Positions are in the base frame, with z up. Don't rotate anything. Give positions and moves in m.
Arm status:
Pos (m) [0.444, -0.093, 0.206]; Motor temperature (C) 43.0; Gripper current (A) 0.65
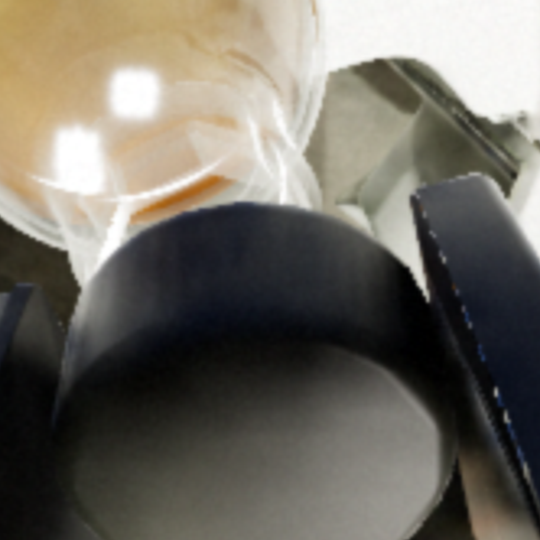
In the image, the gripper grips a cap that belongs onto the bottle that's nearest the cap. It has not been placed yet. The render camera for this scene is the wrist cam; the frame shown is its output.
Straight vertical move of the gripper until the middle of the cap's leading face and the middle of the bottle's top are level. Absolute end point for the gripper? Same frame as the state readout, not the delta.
[0.444, -0.093, 0.189]
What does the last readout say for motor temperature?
43.0 C
